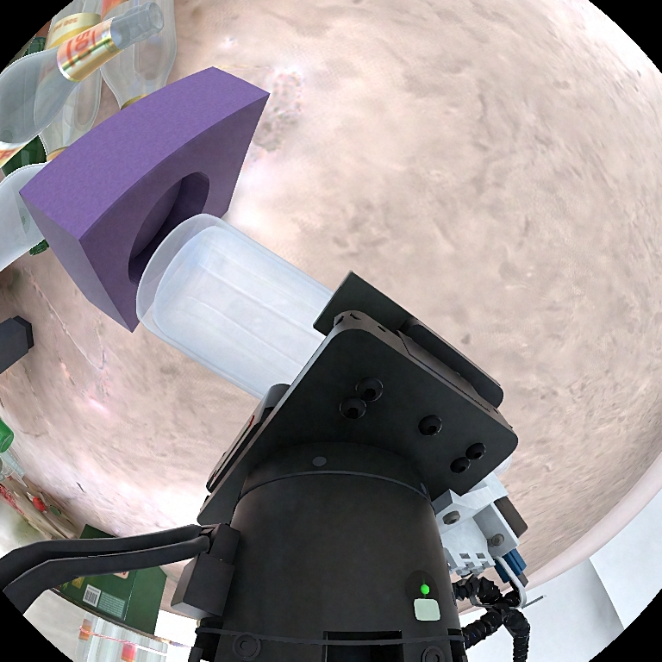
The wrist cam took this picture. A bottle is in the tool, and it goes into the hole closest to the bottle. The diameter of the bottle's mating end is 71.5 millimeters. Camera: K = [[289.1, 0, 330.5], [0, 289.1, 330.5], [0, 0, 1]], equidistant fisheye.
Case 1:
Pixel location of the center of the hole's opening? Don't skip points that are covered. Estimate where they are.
[170, 230]
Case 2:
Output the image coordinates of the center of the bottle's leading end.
[172, 266]
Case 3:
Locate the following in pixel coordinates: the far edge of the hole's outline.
[185, 242]
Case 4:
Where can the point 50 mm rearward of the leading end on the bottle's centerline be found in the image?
[246, 314]
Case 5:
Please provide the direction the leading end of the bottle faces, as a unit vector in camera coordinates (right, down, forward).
[-0.82, -0.53, -0.21]
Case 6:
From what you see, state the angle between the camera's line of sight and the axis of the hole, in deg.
69 degrees
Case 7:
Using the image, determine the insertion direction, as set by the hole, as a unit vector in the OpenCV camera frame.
[-0.81, -0.52, -0.28]
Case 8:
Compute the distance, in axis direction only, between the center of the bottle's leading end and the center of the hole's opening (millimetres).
13.8 mm
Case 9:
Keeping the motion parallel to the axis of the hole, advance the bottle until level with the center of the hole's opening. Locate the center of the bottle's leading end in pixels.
[154, 254]
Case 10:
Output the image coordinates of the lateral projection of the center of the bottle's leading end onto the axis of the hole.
[189, 242]
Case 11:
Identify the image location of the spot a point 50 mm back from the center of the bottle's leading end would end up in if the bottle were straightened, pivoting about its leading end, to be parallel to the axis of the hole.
[247, 314]
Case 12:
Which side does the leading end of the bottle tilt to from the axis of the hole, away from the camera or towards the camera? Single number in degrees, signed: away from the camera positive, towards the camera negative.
4
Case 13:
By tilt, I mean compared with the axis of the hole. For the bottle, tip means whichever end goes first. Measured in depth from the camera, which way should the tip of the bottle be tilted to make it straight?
Toward the camera
